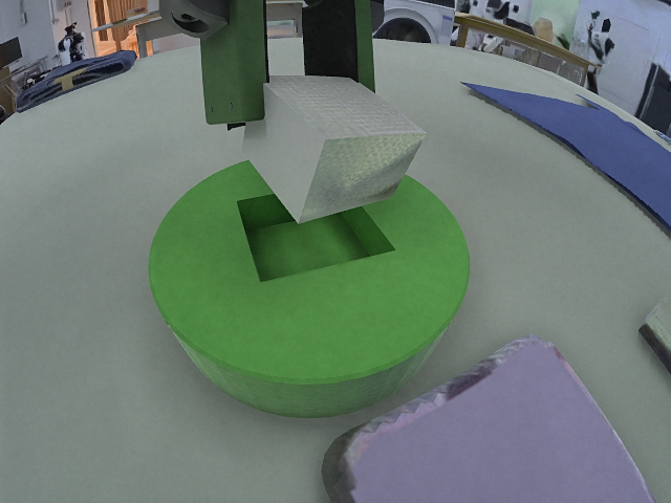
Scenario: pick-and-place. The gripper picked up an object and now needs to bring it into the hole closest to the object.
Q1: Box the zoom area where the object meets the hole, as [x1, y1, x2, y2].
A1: [170, 60, 460, 350]
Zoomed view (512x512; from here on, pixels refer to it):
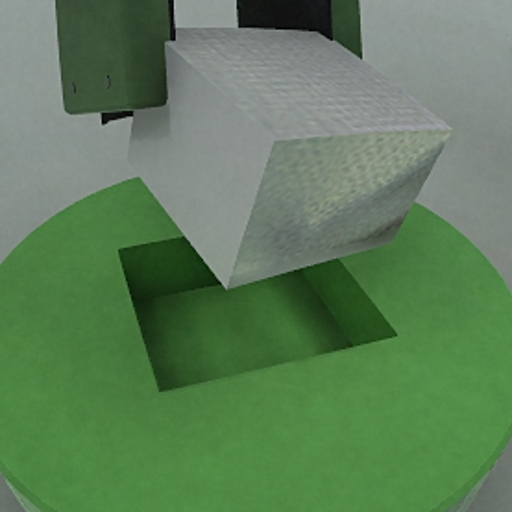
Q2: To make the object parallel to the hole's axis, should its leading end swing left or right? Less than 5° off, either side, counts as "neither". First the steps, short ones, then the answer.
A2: Leading end at [260, 199]
20 mm back along its center line: [303, 77]
If it were straight, that would be at [264, 65]
The difference has a component of 39.1 px right
At about 8.03 px/mm, that's 39.1 / 8.03 = 4.9 mm
Its upper end leans asin(4.9 / 20) = 14° that way, so its leading end points left
=> right
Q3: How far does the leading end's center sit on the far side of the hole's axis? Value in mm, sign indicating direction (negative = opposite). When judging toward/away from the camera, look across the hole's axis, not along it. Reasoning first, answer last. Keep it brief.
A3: Leading end at [260, 199], hole at [244, 287]
Gap along the axis ≈ 13.3 mm
Pushed straight in, it lands at [258, 271]
Its miss has a component of 15.9 px away from the camera
Scale that way ≈ 3.99 px/mm
Offset = 15.9 / 3.99 = 4.0 mm
=> 4.0
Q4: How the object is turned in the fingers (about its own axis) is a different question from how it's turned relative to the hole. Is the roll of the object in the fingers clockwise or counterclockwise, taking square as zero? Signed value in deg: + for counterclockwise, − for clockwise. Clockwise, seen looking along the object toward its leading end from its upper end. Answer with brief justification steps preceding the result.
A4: Across its leading end, its midline runs from [167, 217] to [336, 186]
Square in the fingers, that would run from [170, 221] to [333, 183]
So it's rolled about 3° clockwise
=> -3
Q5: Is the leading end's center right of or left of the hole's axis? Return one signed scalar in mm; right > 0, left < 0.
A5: 2.2
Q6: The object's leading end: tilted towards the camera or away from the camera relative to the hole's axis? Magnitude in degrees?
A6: 7° away
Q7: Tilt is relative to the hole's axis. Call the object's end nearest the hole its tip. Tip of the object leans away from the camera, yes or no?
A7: Yes
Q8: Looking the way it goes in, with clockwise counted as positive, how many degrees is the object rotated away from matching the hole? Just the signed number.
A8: -16
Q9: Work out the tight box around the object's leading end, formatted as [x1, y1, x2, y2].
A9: [127, 138, 390, 292]
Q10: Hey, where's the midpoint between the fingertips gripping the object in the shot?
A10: [215, 107]
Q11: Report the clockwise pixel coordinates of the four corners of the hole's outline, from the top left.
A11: [118, 248], [311, 215], [397, 336], [150, 394]
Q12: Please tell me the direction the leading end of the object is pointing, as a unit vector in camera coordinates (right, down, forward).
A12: [-0.30, 0.61, 0.74]
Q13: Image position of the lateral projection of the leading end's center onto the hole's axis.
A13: [244, 213]
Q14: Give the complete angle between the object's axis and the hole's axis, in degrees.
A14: 16
